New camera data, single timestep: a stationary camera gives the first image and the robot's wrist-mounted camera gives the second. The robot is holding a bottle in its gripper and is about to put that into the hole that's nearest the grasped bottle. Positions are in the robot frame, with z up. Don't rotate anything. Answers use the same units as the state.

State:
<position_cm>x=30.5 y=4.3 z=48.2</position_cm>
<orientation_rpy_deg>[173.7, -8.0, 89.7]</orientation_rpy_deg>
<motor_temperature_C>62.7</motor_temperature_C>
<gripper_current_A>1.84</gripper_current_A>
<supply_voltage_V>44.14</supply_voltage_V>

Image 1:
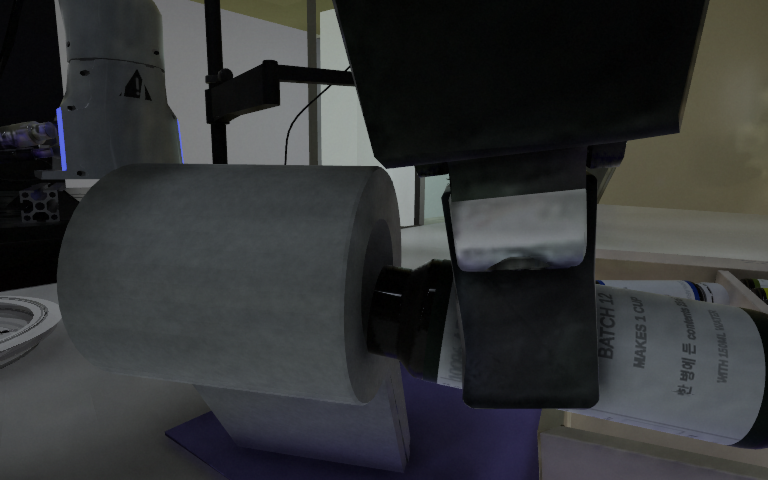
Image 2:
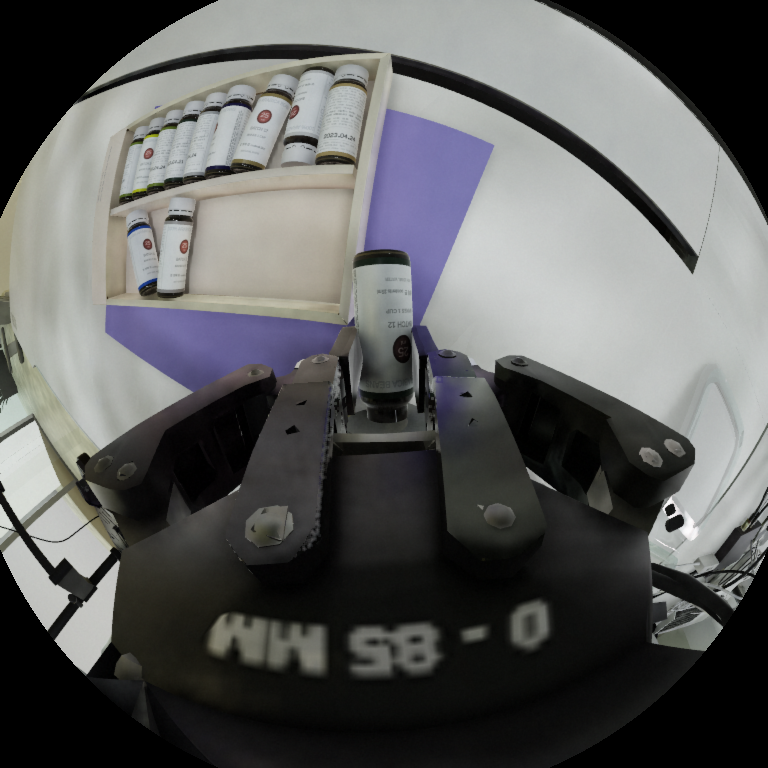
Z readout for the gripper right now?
48.2
